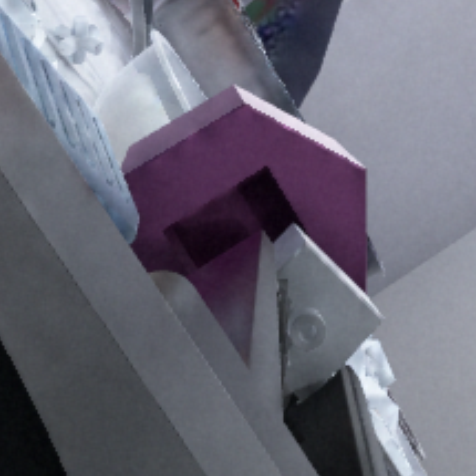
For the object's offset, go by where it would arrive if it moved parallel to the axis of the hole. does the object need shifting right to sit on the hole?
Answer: no

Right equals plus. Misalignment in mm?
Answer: 4.9 mm

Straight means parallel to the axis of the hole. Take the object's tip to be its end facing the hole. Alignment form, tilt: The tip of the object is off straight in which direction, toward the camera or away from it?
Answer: The tip is off straight by 2.4° away from the camera.

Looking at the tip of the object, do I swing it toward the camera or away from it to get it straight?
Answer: Toward

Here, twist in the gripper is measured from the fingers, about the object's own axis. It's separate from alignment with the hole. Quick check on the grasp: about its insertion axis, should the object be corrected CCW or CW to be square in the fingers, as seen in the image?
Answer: CW

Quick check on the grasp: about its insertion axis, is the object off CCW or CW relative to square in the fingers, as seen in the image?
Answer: CCW

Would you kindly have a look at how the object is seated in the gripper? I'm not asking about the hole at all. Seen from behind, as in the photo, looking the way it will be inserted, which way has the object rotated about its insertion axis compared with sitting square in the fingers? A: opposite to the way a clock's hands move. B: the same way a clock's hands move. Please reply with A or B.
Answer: A

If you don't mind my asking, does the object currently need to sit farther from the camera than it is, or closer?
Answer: closer

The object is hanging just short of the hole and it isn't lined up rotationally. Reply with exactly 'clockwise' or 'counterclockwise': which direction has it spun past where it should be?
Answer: counterclockwise

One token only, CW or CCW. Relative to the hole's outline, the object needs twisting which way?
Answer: CW
